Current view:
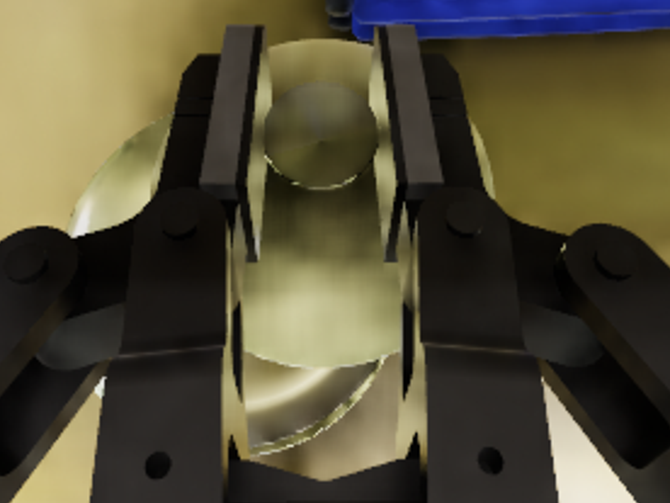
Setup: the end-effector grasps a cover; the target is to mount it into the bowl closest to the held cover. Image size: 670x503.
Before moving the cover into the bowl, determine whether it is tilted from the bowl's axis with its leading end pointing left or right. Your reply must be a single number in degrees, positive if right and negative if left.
-1
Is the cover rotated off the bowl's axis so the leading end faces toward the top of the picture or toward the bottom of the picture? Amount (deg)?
Down, 1°
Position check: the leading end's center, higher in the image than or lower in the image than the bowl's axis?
Higher
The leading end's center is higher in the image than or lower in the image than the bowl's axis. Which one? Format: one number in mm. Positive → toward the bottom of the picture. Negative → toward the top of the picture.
-8
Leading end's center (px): (322, 187)
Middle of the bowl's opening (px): (230, 255)
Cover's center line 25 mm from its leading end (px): (320, 141)
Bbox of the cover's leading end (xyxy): [151, 42, 493, 368]
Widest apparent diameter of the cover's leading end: 343 px
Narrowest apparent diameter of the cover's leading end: 324 px
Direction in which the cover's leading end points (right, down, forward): [0.00, 0.41, 0.91]
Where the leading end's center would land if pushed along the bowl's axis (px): (324, 223)
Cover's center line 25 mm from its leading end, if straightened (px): (319, 143)
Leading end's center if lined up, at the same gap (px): (209, 224)
